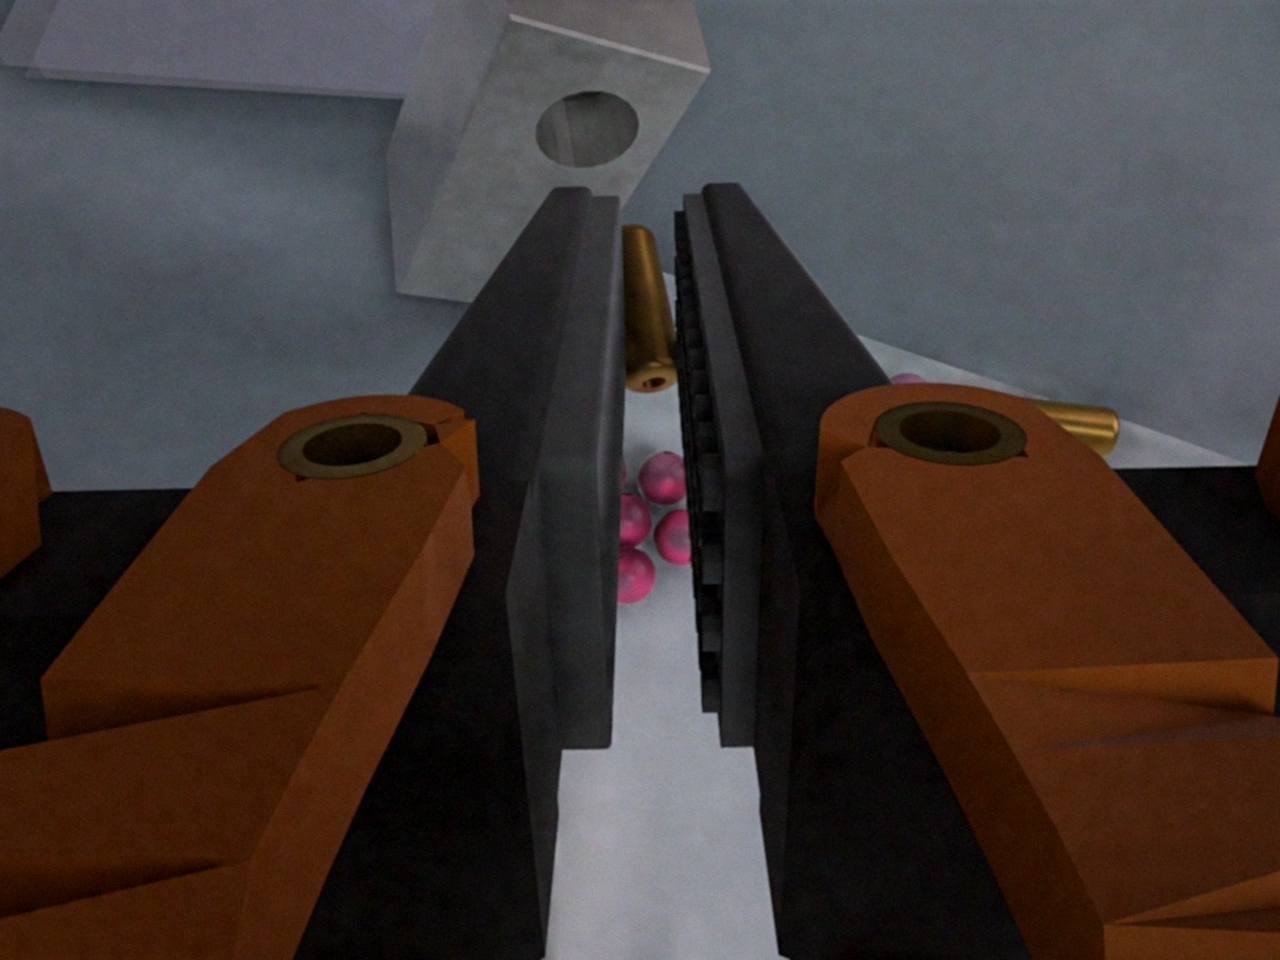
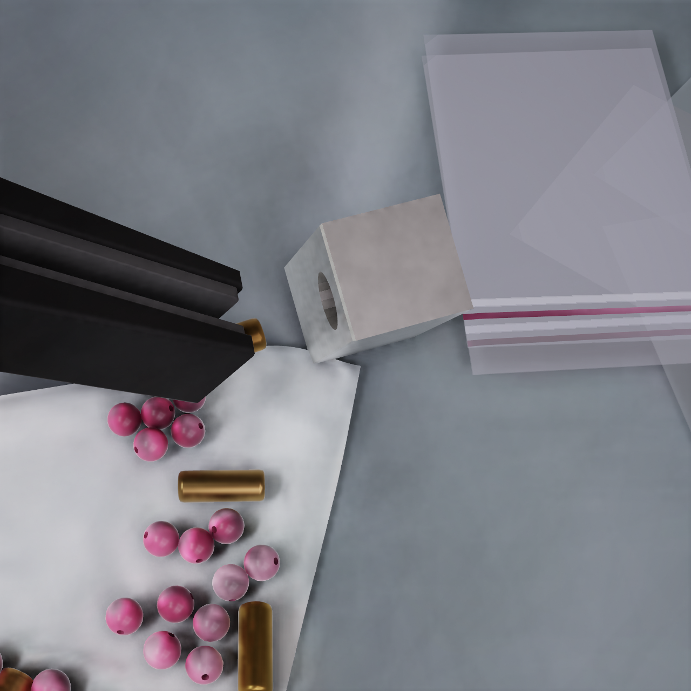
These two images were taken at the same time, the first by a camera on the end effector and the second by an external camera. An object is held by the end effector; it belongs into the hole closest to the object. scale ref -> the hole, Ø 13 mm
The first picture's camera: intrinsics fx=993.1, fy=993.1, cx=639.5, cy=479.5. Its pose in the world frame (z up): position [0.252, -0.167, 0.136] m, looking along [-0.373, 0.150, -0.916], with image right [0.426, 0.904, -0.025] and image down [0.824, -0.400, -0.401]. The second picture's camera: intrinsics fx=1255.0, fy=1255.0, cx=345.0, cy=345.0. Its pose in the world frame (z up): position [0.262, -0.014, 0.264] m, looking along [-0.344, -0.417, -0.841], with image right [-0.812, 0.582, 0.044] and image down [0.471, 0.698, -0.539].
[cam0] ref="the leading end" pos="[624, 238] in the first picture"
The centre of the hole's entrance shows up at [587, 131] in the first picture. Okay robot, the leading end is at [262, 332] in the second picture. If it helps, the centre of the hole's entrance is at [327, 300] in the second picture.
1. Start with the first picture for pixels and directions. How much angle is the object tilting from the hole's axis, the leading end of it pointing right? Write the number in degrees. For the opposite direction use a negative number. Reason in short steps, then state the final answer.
Leading end at [624, 238]
10 mm back along its center line: [639, 310]
If it were straight, that would be at [637, 307]
The difference has a component of 1.1 px right
At about 8.54 px/mm, that's 1.1 / 8.54 = 0.1 mm
Its back end leans asin(0.1 / 10) = 1° that way, so its leading end points left
Final answer: -1
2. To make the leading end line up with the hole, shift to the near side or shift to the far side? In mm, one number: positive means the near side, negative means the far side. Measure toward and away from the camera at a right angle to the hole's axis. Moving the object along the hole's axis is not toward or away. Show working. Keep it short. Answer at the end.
The first picture: leading end at [624, 238], hole at [587, 131]
The second picture: leading end at [262, 332], hole at [327, 300]
Let g be the gap along the axis, d the offset away from the first picture's camera, and s the offset to the right in the first picture
s ≈ 2.1 mm
In the first picture it looks 12.8 mm out along the axis: 0.73 g + 0.68 d - 0.01 s = 12.8
In the second picture it looks 15.3 mm out along the axis: 0.98 g + 0.17 d - 0.13 s = 15.3
Solving: g = 15.5 mm, d = 2.2 mm
Final answer: 2.2
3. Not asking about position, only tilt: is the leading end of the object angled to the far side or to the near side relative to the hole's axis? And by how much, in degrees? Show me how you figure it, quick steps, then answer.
Leading end at [624, 238]
10 mm back along its center line: [639, 310]
If it were straight, that would be at [637, 307]
The difference has a component of 3.6 px to the far side
At about 4.74 px/mm, that's 3.6 / 4.74 = 0.8 mm
Its back end leans asin(0.8 / 10) = 5° that way, so its leading end points to the near side
Final answer: Near side, 5°
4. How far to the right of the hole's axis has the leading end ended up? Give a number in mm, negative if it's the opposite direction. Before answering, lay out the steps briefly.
Leading end at [624, 238], hole at [587, 131]
Gap along the axis ≈ 15.6 mm
Pushed straight in, it lands at [606, 139]
Its miss has a component of 16.8 px right
Scale that way ≈ 7.93 px/mm
Offset = 16.8 / 7.93 = 2.1 mm
Final answer: 2.1
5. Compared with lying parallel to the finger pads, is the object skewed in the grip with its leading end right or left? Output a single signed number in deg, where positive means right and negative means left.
-9
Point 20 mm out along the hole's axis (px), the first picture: [610, 261]
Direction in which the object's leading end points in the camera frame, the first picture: [-0.18, -0.93, 0.33]
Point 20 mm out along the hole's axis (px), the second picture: [239, 324]
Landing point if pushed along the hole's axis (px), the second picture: [330, 314]
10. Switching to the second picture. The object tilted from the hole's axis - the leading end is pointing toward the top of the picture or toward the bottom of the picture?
Up
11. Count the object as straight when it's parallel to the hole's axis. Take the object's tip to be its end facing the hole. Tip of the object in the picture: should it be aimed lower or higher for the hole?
lower
